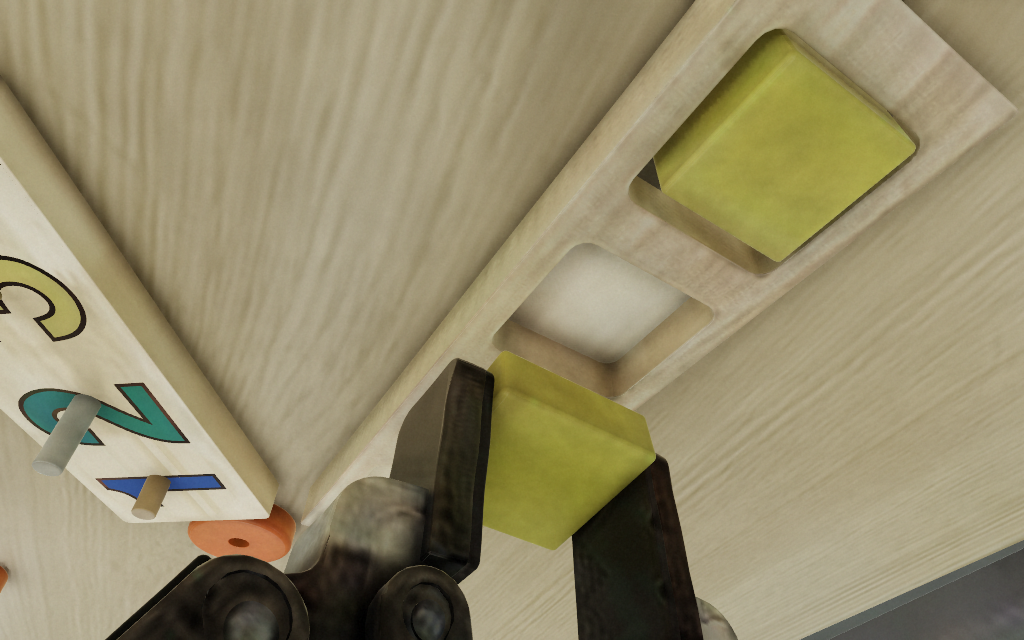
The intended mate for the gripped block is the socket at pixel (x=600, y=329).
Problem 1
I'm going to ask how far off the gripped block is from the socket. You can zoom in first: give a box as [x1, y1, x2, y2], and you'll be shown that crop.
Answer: [260, 90, 810, 640]
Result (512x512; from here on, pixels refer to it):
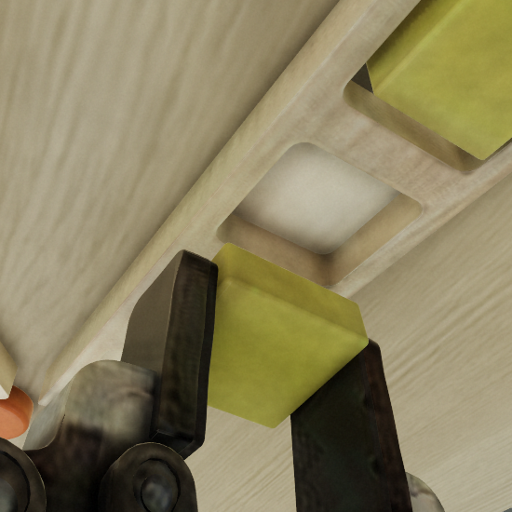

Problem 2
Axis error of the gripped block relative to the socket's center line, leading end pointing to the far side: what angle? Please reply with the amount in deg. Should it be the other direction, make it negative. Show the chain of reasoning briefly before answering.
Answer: If it were straight, the gripped block would be seen about 55° from end-on
It's seen about 47° from end-on
Its tail end leans 55 - 47 = 8° to the near side, so its leading end points to the far side
Final answer: +8

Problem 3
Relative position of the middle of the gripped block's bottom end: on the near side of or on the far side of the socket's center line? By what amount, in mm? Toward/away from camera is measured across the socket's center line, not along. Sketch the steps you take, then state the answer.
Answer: Leading end at [250, 321], socket at [316, 223]
Gap along the axis ≈ 34.4 mm
Pushed straight in, it lands at [250, 203]
Its miss has a component of 23.3 px to the near side
Scale that way ≈ 2.87 px/mm
Offset = 23.3 / 2.87 = 8.1 mm
Final answer: Near side, 8.1 mm

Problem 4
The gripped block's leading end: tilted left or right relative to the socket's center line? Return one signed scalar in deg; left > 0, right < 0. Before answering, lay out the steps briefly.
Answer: Leading end at [250, 321]
10 mm back along its center line: [253, 360]
If it were straight, that would be at [250, 365]
The difference has a component of 3.7 px right
At about 5.28 px/mm, that's 3.7 / 5.28 = 0.7 mm
Its tail end leans asin(0.7 / 10) = 4° that way, so its leading end points left
Final answer: +4

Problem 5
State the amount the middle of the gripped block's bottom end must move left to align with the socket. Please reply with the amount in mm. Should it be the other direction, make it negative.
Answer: -15.8

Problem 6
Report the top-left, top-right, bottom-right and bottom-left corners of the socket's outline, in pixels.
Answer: [299, 136], [430, 208], [329, 290], [209, 236]

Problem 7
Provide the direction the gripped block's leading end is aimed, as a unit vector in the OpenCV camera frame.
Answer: [-0.03, -0.59, 0.81]
